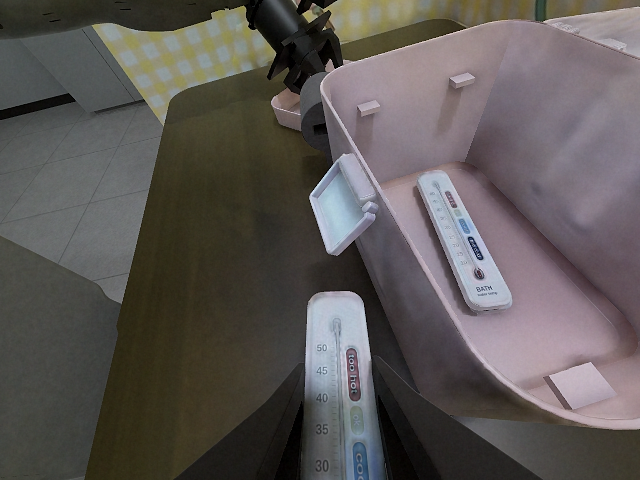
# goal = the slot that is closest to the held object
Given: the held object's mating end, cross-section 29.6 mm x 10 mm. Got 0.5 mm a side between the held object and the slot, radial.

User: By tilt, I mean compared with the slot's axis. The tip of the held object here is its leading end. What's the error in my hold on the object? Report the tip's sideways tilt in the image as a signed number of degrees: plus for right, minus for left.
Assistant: 3°
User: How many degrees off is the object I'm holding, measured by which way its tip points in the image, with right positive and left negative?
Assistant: 3°
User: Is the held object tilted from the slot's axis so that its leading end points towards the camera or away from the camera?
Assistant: Away
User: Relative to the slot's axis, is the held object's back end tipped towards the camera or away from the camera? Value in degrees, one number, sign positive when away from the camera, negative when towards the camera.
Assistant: -11
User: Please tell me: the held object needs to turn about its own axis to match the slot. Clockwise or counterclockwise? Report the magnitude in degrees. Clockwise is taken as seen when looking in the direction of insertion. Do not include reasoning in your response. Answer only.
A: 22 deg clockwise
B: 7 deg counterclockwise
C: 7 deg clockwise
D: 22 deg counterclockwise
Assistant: B
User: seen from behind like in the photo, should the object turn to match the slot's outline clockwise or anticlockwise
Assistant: anticlockwise
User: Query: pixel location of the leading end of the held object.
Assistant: [335, 295]
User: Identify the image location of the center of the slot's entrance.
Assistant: [329, 127]
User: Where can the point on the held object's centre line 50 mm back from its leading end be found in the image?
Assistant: [339, 396]
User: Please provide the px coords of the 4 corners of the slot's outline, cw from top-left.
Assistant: [311, 125], [344, 118], [346, 130], [313, 136]
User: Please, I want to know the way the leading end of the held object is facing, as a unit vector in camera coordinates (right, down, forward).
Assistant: [0.00, -0.70, 0.71]
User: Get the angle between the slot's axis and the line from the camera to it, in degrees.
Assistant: 32 deg
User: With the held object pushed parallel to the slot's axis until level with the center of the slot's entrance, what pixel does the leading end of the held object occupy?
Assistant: [316, 129]
